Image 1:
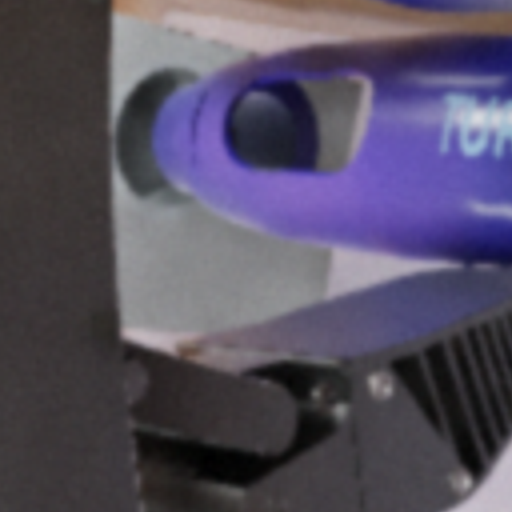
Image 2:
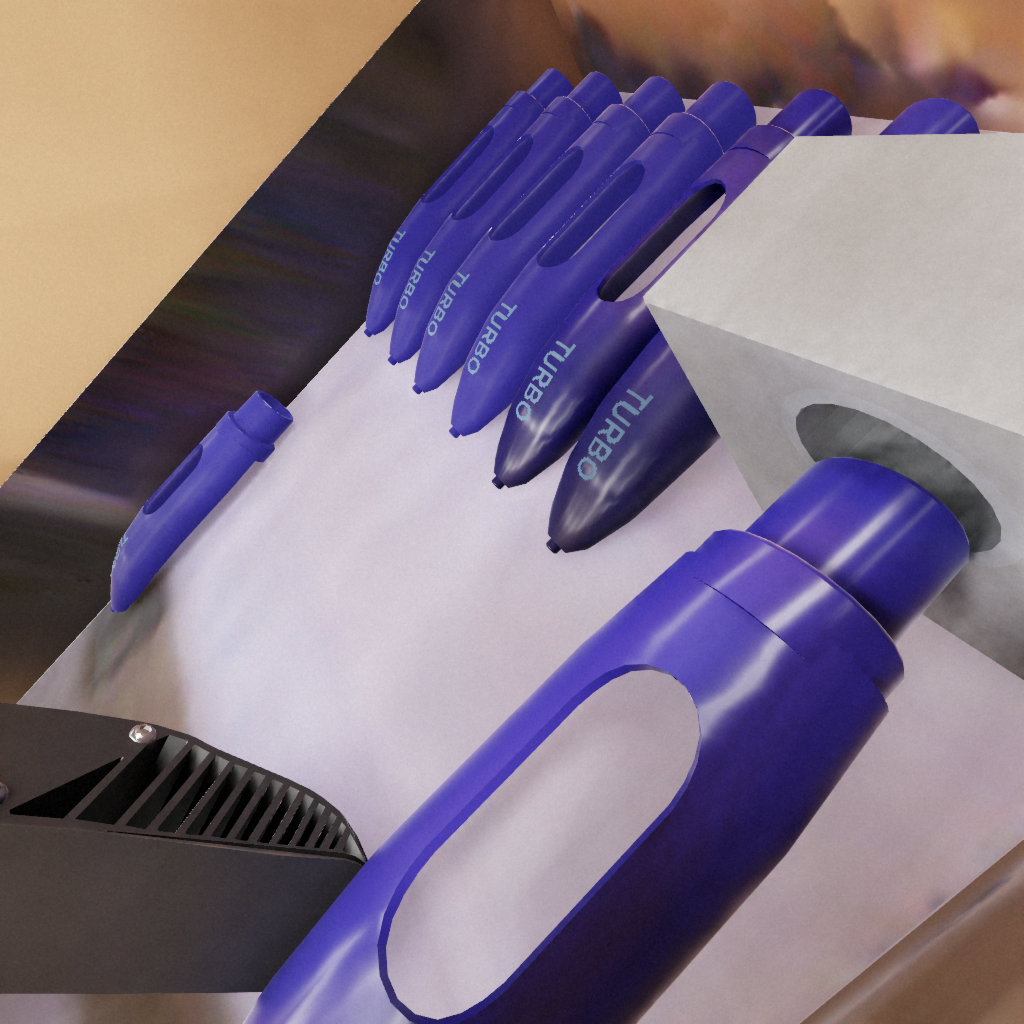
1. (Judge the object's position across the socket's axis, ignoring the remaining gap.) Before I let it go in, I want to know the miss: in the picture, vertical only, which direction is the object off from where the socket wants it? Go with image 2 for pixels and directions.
Down
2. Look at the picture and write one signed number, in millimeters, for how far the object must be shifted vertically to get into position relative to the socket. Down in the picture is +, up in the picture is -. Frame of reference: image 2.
-3.1 mm
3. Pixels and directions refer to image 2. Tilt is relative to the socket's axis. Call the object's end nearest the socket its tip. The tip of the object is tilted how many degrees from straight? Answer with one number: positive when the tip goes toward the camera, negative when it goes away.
-7°
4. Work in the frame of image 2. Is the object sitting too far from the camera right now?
Yes
